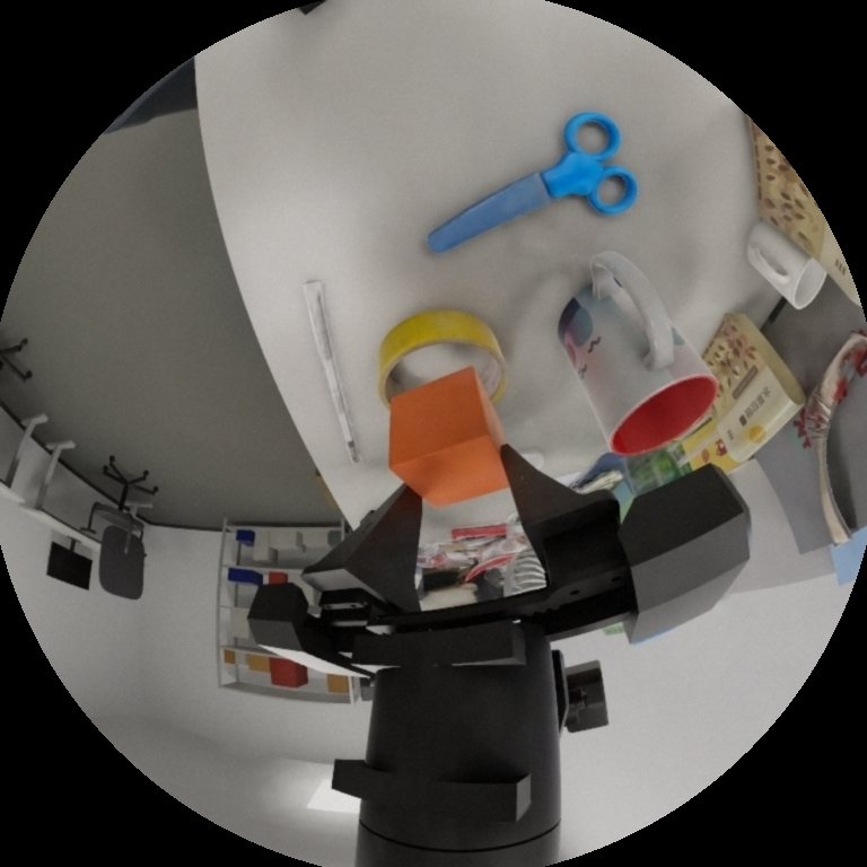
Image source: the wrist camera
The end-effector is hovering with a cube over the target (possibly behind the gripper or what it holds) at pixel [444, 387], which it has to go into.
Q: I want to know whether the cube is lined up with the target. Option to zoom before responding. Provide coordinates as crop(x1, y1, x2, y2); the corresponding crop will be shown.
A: crop(320, 270, 630, 580)
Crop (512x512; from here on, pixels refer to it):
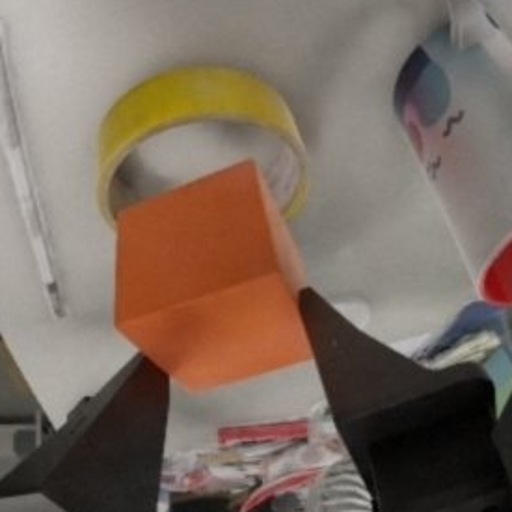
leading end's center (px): (213, 231)
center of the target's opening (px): (205, 194)
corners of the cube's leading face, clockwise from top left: (116, 211), (252, 155), (298, 250), (182, 290)
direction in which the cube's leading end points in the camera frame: [-0.07, -0.77, 0.63]
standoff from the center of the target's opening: 26.5 mm
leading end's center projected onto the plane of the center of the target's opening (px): (203, 178)
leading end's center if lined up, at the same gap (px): (214, 246)

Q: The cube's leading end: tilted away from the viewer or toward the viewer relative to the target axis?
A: away

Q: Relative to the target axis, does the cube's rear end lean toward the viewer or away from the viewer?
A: toward

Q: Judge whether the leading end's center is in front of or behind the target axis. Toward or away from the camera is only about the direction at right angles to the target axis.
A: in front

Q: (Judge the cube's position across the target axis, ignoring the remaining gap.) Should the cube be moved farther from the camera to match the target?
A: Yes

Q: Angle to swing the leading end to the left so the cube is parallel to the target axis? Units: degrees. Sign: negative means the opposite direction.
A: +1
